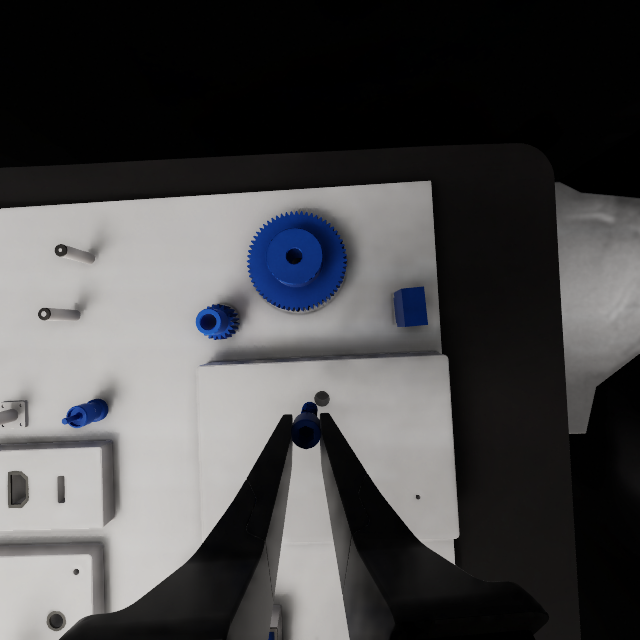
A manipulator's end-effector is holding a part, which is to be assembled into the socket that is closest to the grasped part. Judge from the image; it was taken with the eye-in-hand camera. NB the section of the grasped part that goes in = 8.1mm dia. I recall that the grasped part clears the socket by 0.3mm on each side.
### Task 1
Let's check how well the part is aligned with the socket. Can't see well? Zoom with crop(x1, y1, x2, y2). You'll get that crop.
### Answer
crop(270, 370, 370, 470)
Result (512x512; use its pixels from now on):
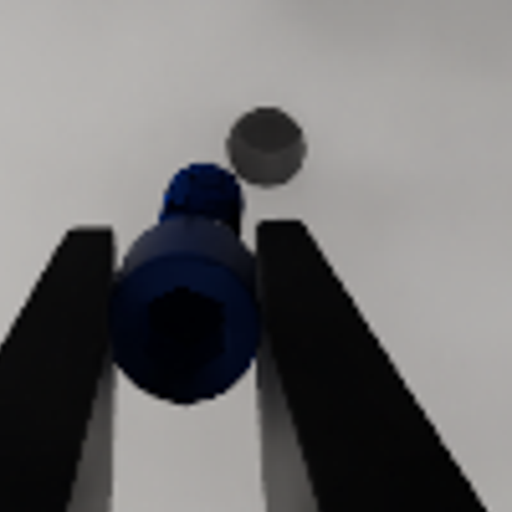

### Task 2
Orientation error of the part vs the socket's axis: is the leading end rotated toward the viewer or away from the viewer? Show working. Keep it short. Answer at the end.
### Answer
Leading end at (204, 199)
20 mm back along its center line: (190, 286)
If it were straight, that would be at (188, 271)
The difference has a component of 14.1 px away from the viewer
At about 11.52 px/mm, that's 14.1 / 11.52 = 1.2 mm
Its rear end leans asin(1.2 / 20) = 3° that way, so its leading end points toward the viewer
Final answer: Toward

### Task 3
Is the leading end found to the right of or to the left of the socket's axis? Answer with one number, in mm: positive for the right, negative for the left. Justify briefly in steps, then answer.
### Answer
Leading end at (204, 199), socket at (266, 147)
Gap along the axis ≈ 16.6 mm
Pushed straight in, it lands at (214, 153)
Its miss has a component of 50.8 px to the left
Scale that way ≈ 8.67 px/mm
Offset = 50.8 / 8.67 = 5.9 mm
Final answer: -5.9
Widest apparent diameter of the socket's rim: 79 px
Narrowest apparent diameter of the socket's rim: 77 px
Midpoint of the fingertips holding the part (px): (171, 265)
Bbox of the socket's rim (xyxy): [228, 107, 305, 186]
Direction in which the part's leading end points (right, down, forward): [0.02, -0.03, 1.00]
